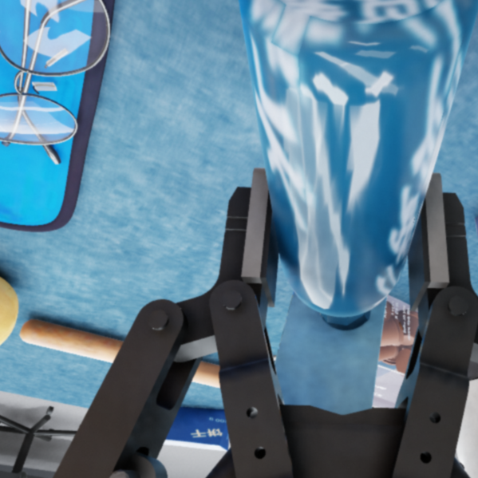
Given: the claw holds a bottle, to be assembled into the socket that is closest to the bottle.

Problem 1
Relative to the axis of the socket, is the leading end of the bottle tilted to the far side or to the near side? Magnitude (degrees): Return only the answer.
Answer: far side, 7 deg

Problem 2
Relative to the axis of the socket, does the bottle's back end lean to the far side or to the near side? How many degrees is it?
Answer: near side, 7 deg

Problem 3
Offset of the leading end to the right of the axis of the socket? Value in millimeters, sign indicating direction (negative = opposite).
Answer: -2.0

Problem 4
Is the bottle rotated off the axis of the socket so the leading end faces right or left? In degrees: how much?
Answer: left, 1 deg

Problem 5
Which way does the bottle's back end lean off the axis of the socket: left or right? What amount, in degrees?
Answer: right, 1 deg

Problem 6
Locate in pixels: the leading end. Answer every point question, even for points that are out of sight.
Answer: (341, 302)

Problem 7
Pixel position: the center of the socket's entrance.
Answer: (345, 306)

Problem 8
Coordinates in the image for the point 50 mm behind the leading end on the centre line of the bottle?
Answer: (345, 234)

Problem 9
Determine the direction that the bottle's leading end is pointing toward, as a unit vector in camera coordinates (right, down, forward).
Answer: [0.00, 0.41, 0.91]

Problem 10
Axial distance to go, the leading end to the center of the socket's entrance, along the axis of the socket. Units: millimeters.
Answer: 3.8 mm

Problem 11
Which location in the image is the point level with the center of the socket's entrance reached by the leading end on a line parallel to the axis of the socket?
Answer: (340, 307)

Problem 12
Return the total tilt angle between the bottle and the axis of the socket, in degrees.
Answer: 7 deg
